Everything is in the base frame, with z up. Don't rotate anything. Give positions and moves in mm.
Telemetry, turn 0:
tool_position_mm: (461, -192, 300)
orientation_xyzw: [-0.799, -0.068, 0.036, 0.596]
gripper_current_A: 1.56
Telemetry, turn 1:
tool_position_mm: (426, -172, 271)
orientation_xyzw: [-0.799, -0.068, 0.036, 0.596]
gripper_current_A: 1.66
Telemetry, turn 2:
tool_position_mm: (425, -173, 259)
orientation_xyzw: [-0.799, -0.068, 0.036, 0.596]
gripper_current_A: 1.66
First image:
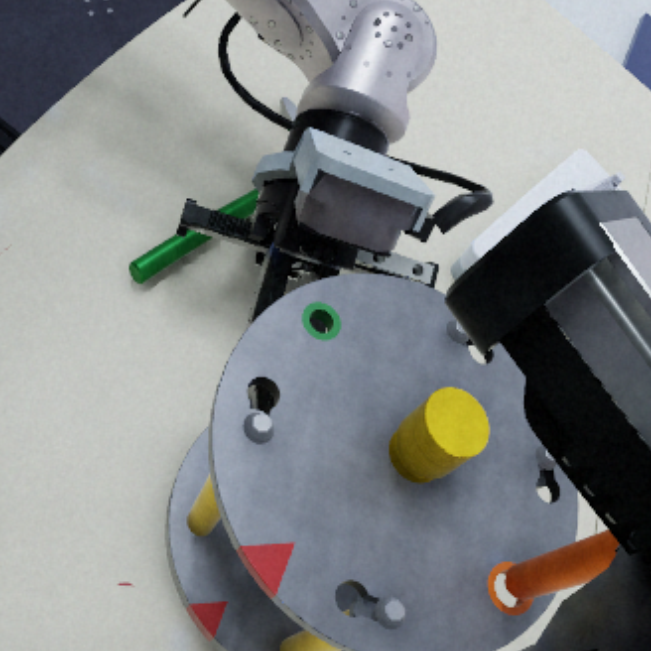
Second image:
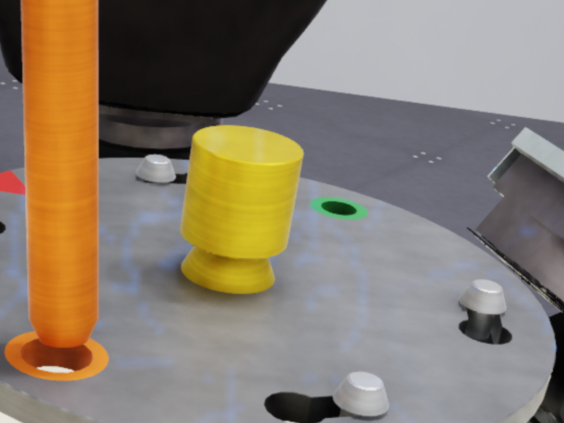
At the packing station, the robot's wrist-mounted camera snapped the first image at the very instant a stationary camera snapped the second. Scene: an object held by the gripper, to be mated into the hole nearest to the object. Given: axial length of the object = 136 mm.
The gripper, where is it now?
(425, -173, 259)

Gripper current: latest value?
1.66 A

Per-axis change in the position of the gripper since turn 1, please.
(-1, -1, -12)

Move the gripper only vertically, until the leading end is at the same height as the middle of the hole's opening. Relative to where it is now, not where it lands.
(0, 0, -3)
